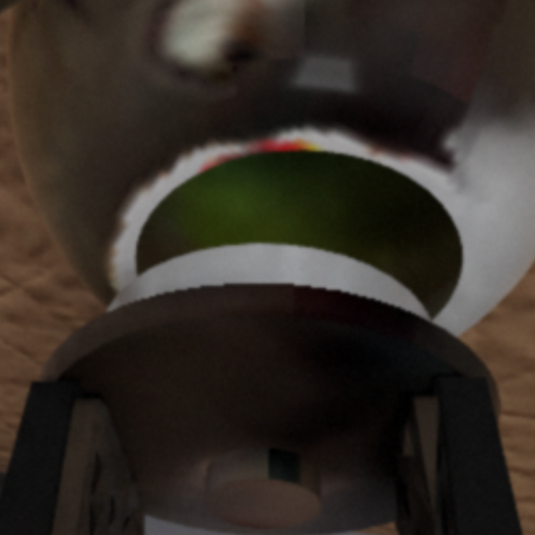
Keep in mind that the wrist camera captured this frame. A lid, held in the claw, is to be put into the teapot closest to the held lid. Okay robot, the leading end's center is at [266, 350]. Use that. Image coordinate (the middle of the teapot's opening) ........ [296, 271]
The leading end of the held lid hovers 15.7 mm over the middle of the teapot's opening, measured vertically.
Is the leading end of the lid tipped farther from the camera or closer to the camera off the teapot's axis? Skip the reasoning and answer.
Closer
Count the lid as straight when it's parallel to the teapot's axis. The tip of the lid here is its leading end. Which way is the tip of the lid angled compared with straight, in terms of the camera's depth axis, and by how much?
Toward the camera, 3°
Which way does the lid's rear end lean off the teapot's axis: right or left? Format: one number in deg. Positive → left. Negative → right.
0
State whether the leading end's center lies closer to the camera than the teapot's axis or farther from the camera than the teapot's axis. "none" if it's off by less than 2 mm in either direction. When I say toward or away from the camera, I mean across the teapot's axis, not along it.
Closer
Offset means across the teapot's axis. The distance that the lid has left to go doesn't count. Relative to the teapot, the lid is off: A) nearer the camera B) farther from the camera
A
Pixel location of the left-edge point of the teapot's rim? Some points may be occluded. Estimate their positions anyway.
[135, 271]
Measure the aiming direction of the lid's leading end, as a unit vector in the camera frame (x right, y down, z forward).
[0.07, -0.76, 0.65]
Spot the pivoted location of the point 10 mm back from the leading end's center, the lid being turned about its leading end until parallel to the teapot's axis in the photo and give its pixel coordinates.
[264, 431]
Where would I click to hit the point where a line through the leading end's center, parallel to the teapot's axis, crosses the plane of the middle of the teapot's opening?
[267, 243]
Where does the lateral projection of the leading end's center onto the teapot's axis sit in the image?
[298, 378]
